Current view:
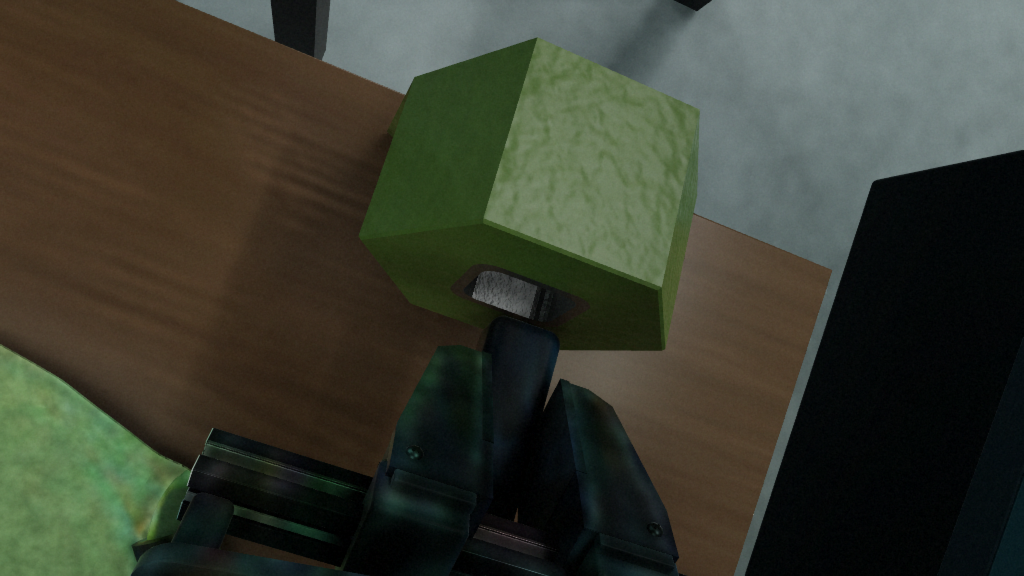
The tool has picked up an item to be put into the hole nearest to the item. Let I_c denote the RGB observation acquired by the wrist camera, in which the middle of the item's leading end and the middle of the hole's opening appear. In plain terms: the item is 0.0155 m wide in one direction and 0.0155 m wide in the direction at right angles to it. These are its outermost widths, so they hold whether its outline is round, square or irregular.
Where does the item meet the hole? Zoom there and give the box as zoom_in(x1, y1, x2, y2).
zoom_in(390, 200, 610, 420)
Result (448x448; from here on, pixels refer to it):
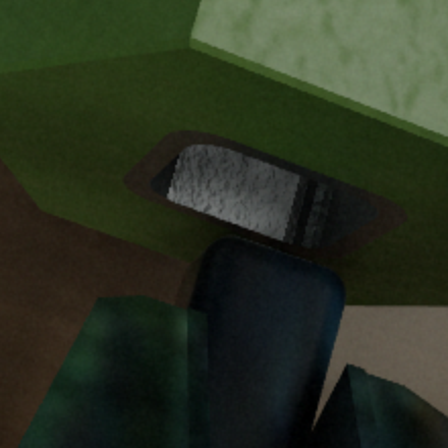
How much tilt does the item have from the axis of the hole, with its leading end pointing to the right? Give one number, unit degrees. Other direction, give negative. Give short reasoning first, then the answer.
Leading end at (269, 263)
10 mm back along its center line: (244, 352)
If it were straight, that would be at (245, 352)
The difference has a component of 1.2 px to the left
At about 9.71 px/mm, that's 1.2 / 9.71 = 0.1 mm
Its rear end leans asin(0.1 / 10) = 1° that way, so its leading end points to the right
Final answer: 1
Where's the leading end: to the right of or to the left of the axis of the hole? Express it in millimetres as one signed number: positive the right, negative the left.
2.6
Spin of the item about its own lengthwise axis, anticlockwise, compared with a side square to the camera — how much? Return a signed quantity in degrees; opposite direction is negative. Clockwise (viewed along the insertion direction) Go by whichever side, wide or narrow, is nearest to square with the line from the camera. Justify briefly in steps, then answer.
Across its leading end, its midline runs from (203, 240) to (333, 285)
Square to the camera, that would run from (202, 243) to (336, 282)
So it's rolled about 11° clockwise
Final answer: -11
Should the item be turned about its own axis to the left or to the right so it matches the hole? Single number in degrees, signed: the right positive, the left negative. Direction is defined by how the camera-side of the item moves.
4
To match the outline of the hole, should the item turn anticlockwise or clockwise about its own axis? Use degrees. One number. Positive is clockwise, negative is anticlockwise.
4
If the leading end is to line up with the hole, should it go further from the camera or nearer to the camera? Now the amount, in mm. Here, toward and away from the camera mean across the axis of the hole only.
Nearer, 12.7 mm
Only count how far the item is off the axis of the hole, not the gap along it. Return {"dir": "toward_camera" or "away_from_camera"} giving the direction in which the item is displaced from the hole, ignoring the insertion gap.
{"dir": "away_from_camera"}
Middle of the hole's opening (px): (260, 199)
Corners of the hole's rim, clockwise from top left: (140, 189), (197, 137), (390, 209), (316, 253)
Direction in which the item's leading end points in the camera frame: [0.26, -0.91, 0.33]
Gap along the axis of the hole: 2.2 mm
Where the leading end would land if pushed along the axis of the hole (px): (274, 243)
